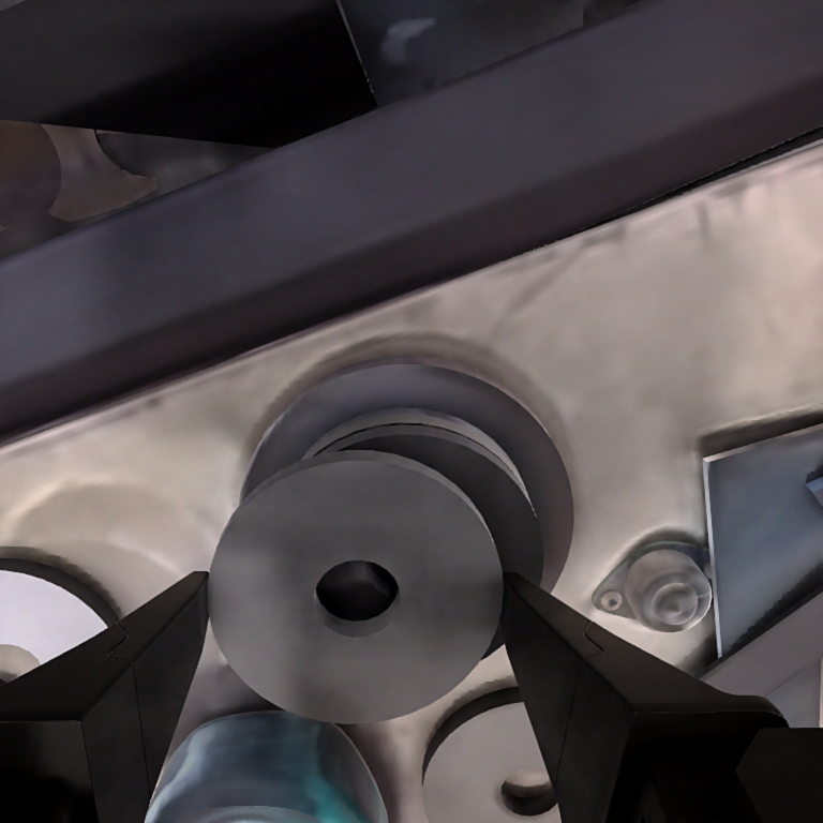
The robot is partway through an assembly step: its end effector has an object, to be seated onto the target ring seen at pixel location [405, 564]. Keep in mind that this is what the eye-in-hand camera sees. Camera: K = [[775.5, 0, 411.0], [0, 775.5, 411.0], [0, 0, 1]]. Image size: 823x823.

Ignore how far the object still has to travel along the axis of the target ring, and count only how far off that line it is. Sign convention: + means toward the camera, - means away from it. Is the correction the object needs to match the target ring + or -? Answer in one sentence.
The correction is +.
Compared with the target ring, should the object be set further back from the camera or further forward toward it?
Further forward
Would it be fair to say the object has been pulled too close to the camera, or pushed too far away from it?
pushed
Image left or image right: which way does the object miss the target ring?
Image left
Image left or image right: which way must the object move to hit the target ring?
Image right
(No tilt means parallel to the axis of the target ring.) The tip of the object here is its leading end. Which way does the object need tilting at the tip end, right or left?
Right
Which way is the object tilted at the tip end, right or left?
Left
